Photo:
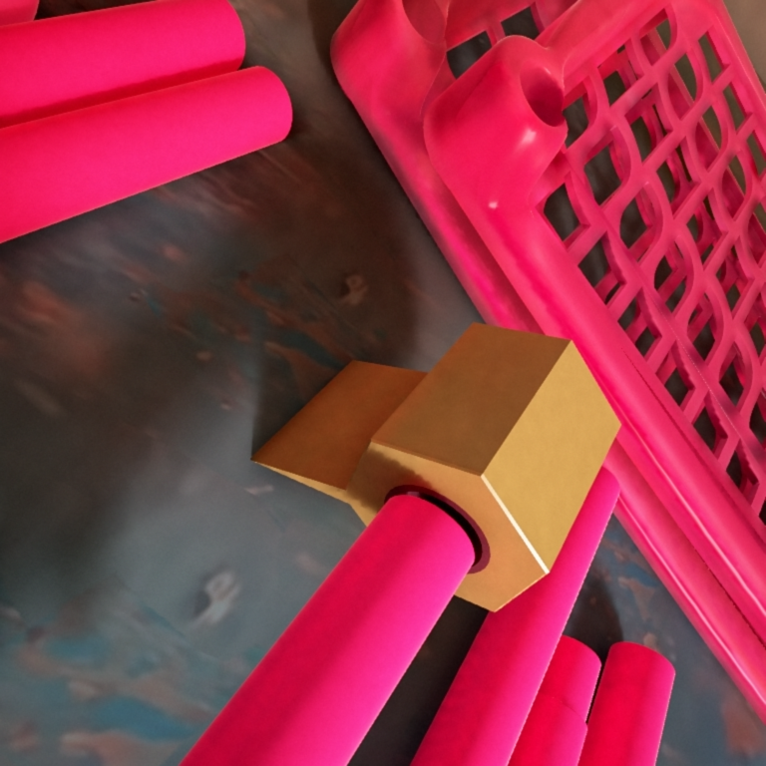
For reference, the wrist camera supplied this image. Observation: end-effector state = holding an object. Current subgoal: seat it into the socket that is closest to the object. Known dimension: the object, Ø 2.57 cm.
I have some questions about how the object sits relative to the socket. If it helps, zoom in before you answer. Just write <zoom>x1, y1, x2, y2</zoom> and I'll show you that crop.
<zoom>210, 346, 630, 766</zoom>
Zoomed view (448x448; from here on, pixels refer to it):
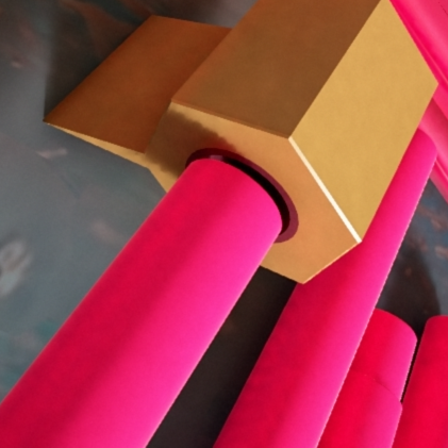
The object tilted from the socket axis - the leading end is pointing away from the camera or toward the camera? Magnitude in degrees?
Toward, 3.1°
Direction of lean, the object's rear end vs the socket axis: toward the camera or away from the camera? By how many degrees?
Away, 3.1°
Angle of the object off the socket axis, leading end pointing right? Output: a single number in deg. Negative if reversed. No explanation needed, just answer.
0.8
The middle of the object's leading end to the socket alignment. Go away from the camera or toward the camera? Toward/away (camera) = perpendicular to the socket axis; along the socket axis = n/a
Away
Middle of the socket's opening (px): [239, 196]
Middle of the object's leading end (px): [233, 198]
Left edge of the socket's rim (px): [194, 164]
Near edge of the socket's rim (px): [257, 171]
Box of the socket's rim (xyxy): [192, 155, 289, 236]
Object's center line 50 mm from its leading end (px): [97, 390]
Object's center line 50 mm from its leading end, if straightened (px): [102, 390]
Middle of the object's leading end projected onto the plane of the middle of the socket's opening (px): [242, 185]
